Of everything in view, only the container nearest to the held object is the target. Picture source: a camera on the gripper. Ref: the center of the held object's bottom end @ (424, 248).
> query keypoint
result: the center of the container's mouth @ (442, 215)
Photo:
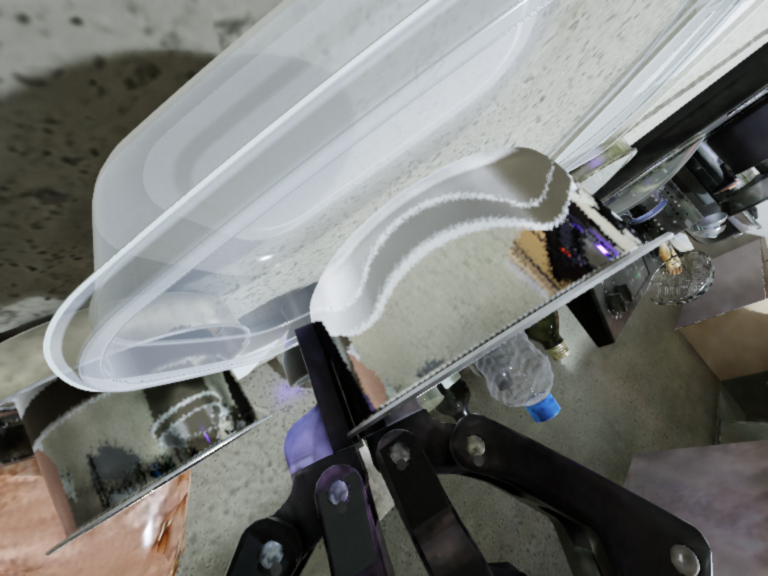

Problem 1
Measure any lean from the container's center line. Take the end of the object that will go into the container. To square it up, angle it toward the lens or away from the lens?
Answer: Toward the lens
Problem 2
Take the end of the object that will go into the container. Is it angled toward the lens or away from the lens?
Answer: Away from the lens
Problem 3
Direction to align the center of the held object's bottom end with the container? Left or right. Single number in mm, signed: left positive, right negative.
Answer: -12
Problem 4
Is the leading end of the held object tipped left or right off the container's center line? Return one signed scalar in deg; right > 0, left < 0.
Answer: -2
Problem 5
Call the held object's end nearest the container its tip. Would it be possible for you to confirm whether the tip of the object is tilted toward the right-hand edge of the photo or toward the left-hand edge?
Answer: It is tilted toward the left-hand edge.
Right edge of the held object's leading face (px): (530, 168)
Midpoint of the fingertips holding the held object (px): (320, 332)
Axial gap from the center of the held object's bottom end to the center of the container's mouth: 6 mm
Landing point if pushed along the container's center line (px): (414, 234)
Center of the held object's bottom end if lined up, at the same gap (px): (452, 229)
